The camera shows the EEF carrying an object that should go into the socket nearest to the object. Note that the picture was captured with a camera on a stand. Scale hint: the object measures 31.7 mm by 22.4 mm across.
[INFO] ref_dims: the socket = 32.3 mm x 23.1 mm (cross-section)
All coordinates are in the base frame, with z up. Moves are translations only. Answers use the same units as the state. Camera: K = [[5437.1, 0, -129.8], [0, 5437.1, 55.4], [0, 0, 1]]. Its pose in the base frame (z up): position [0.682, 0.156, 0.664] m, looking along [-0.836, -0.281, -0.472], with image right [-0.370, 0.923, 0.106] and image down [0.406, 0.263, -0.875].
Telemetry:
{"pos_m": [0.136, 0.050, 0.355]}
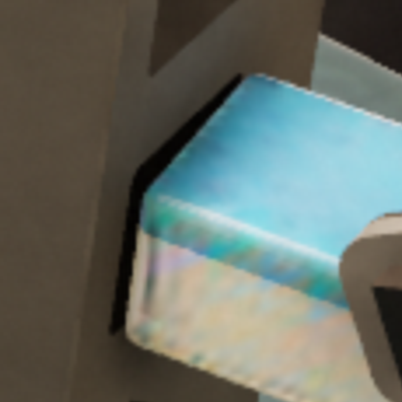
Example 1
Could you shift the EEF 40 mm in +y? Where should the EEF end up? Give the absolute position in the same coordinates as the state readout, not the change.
[0.136, 0.090, 0.355]
